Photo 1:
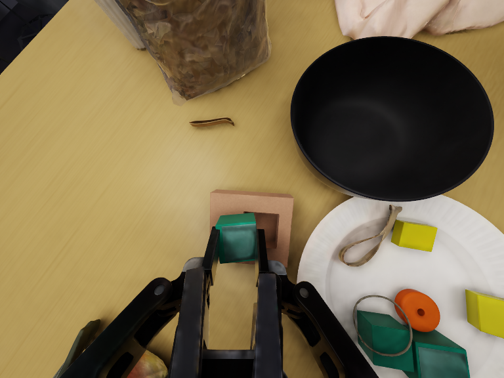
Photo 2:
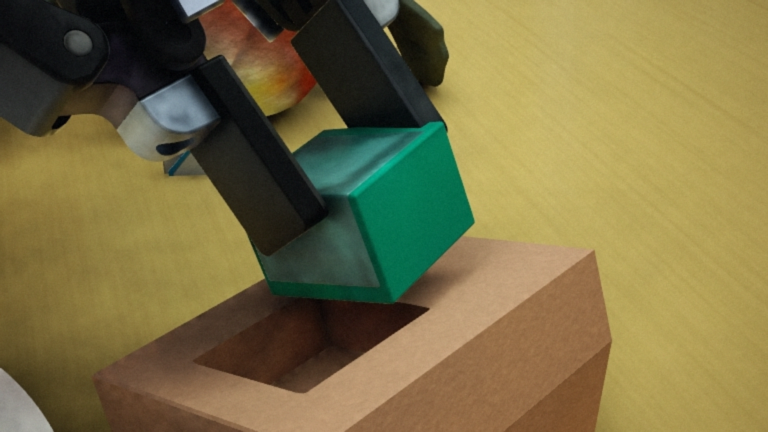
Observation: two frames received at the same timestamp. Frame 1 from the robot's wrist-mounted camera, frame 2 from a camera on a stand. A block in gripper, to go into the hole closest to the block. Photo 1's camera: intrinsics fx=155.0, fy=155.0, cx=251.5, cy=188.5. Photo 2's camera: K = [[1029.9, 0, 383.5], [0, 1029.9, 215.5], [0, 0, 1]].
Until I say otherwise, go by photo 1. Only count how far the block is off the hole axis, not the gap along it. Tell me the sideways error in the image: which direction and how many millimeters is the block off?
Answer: Left, 21.3 mm
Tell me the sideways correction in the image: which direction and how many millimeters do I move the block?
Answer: Right, 21.3 mm
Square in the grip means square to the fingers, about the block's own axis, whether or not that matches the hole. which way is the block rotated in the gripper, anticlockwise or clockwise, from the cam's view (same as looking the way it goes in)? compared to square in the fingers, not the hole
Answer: anticlockwise
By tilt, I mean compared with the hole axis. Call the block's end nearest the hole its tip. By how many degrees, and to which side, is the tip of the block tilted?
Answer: 6° to the left
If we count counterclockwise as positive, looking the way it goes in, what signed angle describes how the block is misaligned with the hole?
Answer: 7°
